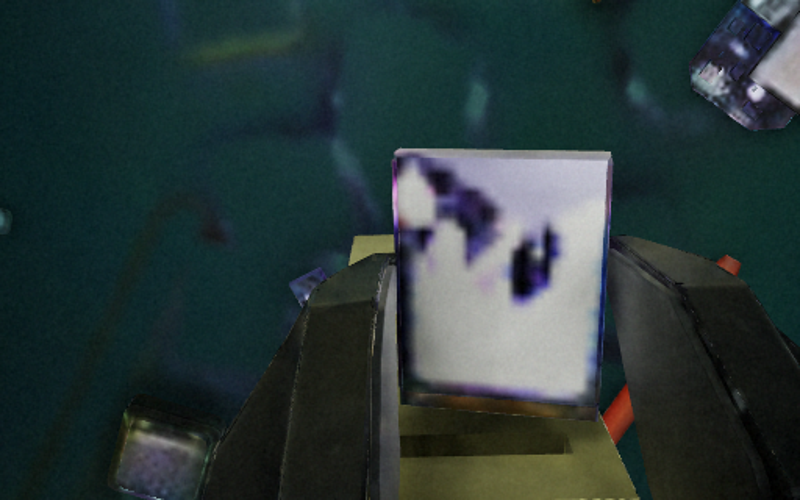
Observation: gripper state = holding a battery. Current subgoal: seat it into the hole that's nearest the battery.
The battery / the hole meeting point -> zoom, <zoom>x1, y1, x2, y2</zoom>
<zoom>220, 50, 670, 500</zoom>
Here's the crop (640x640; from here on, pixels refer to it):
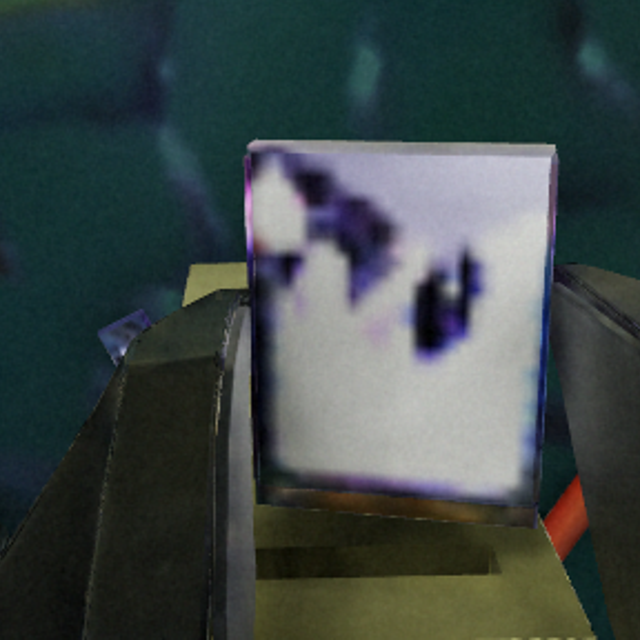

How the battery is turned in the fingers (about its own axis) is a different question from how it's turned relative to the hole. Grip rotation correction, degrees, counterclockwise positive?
+11°

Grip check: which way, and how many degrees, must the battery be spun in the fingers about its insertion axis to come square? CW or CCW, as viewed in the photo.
CCW 11°

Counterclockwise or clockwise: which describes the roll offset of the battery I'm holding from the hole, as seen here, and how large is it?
Clockwise, 12°.

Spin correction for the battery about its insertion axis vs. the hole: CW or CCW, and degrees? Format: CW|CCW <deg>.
CCW 12

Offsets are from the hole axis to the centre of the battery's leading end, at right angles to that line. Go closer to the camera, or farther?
Farther.

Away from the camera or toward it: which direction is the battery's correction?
Away from the camera.

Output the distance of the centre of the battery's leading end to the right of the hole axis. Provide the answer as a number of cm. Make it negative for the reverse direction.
0.4

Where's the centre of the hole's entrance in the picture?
[353, 561]

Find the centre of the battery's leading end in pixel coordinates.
[394, 508]

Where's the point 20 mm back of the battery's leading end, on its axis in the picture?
[396, 316]

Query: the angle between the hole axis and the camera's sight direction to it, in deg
58

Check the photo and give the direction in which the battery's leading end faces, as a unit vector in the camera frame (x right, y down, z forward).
[0.02, 0.95, 0.30]

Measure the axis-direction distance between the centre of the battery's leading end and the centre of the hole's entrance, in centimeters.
0.7

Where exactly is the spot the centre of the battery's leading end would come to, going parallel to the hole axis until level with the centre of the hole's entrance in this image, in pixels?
[393, 566]
